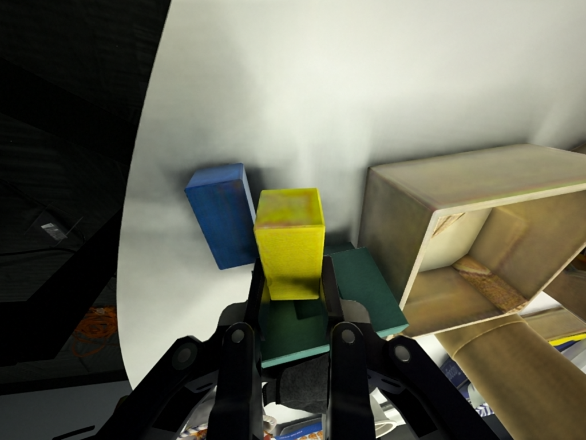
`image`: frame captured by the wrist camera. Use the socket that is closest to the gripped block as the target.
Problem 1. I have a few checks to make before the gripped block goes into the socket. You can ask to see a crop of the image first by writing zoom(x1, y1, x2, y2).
zoom(190, 170, 400, 380)
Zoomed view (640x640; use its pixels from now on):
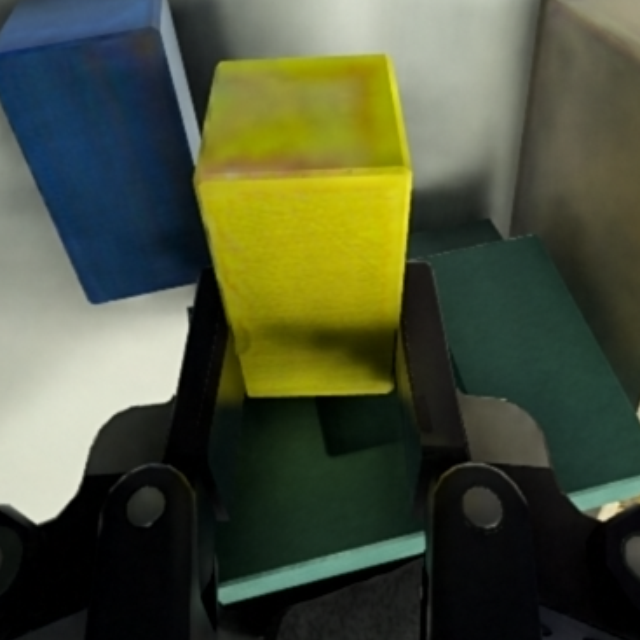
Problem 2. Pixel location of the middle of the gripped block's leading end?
(318, 333)
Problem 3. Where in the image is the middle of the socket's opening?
(382, 367)
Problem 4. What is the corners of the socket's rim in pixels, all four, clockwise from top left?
(298, 320), (429, 291), (478, 422), (326, 458)
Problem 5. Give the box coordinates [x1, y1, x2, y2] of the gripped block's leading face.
[245, 276, 393, 399]
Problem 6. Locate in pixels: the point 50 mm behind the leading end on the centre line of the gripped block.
(303, 156)
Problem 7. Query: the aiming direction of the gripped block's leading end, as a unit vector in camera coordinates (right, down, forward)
[0.05, 0.74, 0.67]
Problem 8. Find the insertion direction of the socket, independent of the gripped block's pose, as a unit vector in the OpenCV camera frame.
[0.05, 0.67, 0.74]
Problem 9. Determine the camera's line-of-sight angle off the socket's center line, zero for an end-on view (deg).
23.3°
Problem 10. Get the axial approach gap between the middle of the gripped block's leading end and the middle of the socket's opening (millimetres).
6 mm
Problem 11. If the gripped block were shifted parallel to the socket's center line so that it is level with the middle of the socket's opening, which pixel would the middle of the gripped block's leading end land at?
(319, 345)
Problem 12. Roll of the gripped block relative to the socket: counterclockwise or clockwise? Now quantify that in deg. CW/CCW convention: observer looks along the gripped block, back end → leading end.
clockwise, 11.3°
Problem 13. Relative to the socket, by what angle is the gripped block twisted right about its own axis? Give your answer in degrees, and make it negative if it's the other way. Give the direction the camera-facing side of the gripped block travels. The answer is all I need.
-11.3
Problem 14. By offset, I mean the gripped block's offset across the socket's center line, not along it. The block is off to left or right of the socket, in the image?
Left
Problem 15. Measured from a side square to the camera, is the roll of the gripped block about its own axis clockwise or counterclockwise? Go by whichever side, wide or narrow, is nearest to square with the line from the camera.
clockwise
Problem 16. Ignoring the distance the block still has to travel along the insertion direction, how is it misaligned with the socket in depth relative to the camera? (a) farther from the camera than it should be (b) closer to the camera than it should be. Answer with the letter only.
a
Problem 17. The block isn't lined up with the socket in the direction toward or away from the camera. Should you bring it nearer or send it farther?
Nearer
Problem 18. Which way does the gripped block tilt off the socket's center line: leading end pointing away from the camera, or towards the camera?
towards
